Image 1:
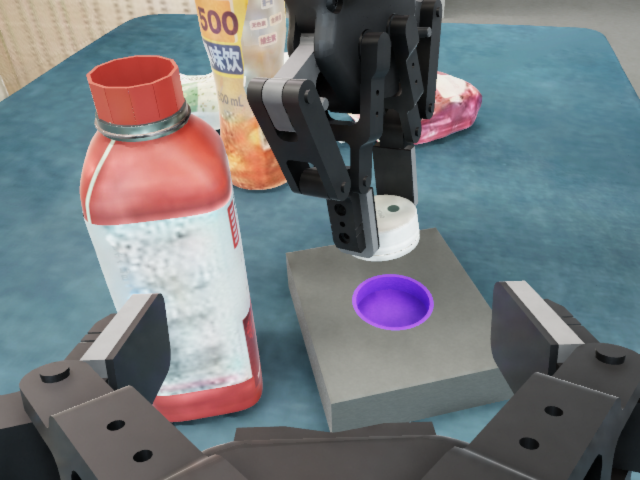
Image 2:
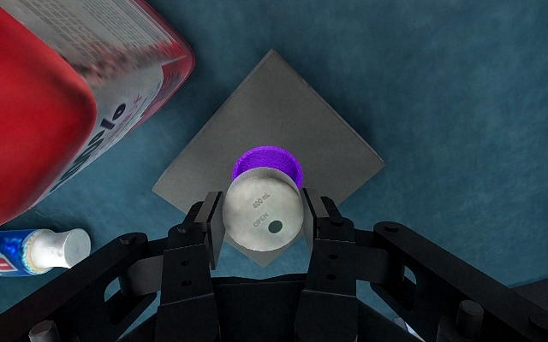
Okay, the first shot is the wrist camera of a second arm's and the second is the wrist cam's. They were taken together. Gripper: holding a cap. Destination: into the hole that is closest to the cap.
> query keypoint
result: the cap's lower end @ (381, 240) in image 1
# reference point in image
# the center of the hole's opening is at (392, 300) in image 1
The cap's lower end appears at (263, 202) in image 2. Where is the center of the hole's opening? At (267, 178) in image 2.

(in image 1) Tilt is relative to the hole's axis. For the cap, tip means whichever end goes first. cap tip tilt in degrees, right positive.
8
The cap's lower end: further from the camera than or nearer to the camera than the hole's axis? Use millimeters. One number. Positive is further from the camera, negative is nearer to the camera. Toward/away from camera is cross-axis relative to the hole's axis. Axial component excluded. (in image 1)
1
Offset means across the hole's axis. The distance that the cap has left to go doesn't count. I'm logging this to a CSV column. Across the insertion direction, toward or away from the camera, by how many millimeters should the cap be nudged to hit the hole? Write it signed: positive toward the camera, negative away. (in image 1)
1
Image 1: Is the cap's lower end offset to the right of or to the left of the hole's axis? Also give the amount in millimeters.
left, 8 mm
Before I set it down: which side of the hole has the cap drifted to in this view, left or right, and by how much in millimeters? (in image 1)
Left, 8 millimeters
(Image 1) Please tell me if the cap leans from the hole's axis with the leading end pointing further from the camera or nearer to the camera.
nearer
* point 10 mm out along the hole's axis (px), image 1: (393, 288)
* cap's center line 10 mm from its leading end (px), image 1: (379, 224)
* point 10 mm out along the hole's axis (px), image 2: (267, 185)
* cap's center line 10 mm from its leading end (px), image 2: (263, 209)
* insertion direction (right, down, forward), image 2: [-0.02, -0.44, 0.90]
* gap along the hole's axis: 43 mm
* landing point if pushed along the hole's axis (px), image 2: (263, 168)
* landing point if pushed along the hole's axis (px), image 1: (379, 298)
